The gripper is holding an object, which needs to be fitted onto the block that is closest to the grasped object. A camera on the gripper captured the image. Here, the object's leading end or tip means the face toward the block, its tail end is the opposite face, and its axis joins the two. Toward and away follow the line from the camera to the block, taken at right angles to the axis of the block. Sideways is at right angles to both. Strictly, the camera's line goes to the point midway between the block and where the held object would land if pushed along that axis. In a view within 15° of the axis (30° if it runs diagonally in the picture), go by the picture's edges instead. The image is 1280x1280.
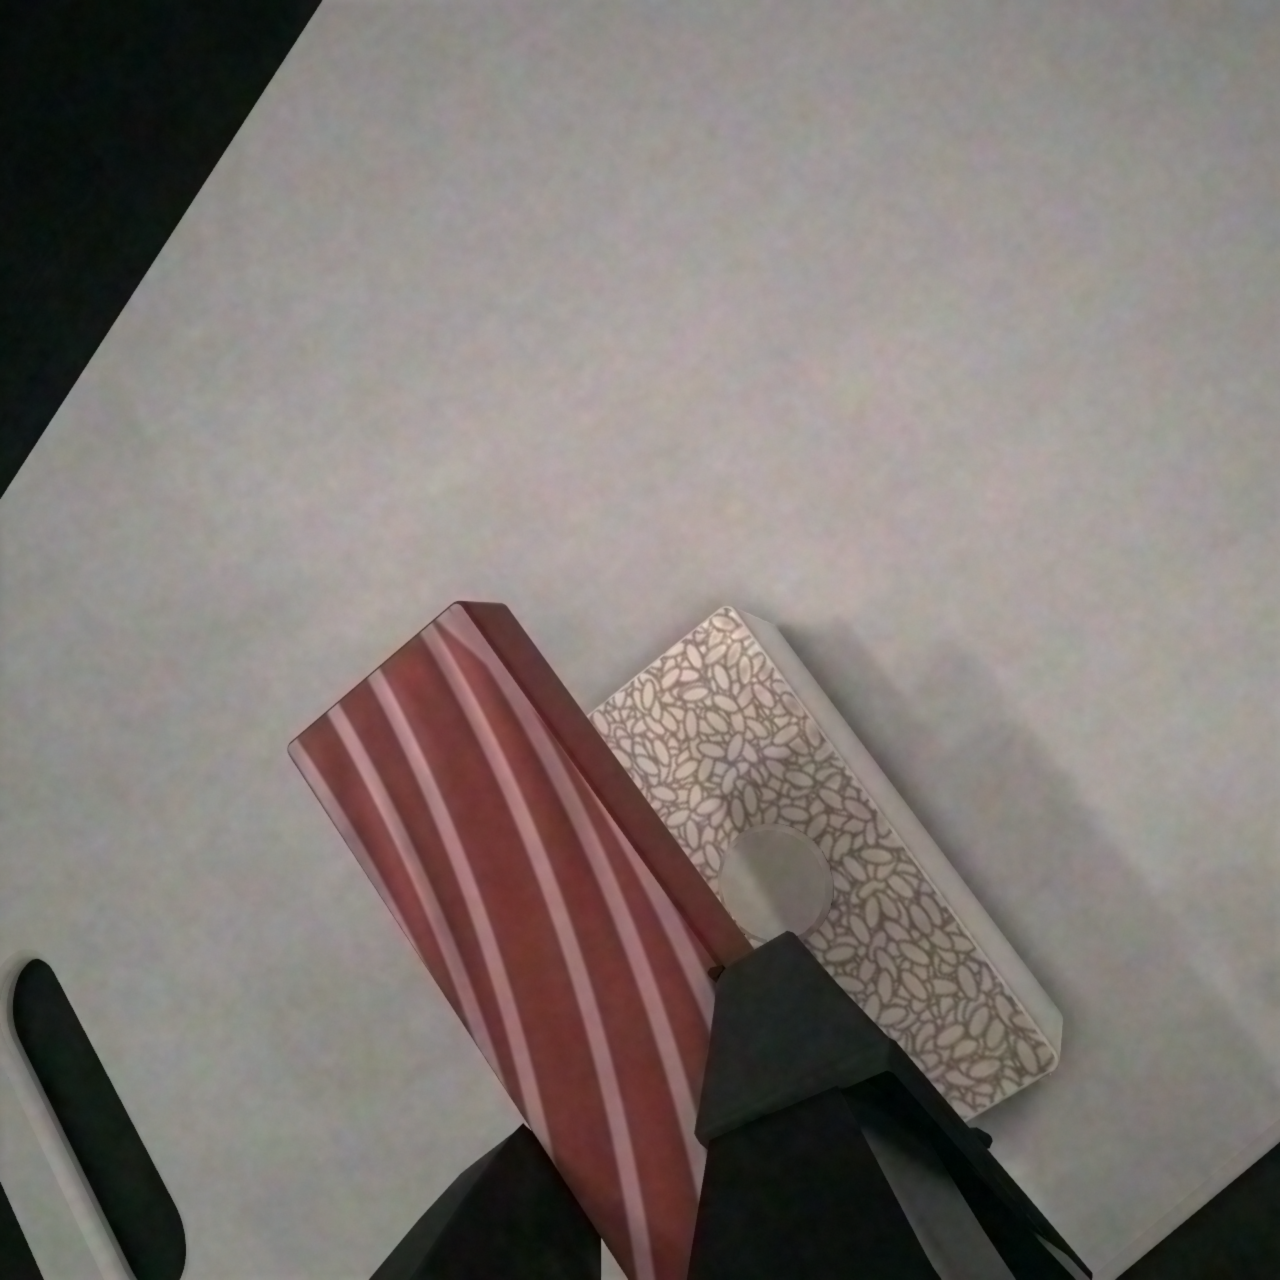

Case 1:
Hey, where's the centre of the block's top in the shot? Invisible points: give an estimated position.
(771, 884)
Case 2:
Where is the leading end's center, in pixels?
(630, 974)
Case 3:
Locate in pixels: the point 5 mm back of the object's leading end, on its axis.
(613, 992)
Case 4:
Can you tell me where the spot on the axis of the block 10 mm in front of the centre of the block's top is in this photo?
(747, 894)
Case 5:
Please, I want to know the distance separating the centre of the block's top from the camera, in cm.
13.2 cm
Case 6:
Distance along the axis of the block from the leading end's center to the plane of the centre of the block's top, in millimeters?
37 mm
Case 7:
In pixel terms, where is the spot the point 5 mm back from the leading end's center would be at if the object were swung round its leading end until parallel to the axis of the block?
(607, 985)
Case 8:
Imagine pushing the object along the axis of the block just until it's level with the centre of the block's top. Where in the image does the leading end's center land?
(750, 917)
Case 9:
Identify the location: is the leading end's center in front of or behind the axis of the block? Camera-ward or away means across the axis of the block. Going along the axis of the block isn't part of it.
behind
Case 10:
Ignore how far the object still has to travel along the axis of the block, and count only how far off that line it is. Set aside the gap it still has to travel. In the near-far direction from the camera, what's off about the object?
It's too far from the camera.
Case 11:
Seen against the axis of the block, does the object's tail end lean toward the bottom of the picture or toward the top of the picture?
down
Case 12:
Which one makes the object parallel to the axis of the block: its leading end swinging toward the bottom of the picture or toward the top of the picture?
down
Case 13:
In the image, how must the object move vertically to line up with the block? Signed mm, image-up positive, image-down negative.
+3 mm
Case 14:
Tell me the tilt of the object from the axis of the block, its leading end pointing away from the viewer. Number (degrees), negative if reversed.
3
